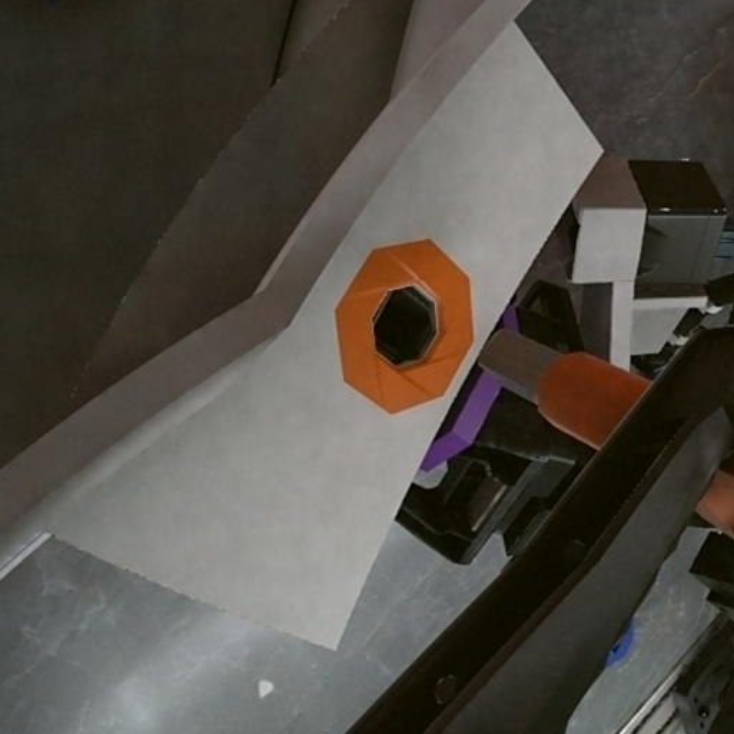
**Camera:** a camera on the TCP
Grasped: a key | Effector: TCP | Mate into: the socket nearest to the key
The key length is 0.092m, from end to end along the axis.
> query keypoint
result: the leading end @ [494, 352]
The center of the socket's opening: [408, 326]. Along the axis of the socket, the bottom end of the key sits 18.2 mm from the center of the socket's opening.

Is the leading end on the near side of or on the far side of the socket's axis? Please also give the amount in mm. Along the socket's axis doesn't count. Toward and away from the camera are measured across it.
far side, 7.7 mm

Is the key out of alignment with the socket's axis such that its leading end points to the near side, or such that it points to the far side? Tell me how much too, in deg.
far side, 5 degrees

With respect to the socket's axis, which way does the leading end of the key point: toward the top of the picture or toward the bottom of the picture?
up

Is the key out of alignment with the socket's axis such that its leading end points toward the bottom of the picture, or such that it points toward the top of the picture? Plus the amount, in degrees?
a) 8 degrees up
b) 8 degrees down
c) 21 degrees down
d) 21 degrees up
a

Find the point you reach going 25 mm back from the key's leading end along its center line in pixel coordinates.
[578, 393]

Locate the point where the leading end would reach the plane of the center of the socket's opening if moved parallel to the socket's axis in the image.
[437, 341]
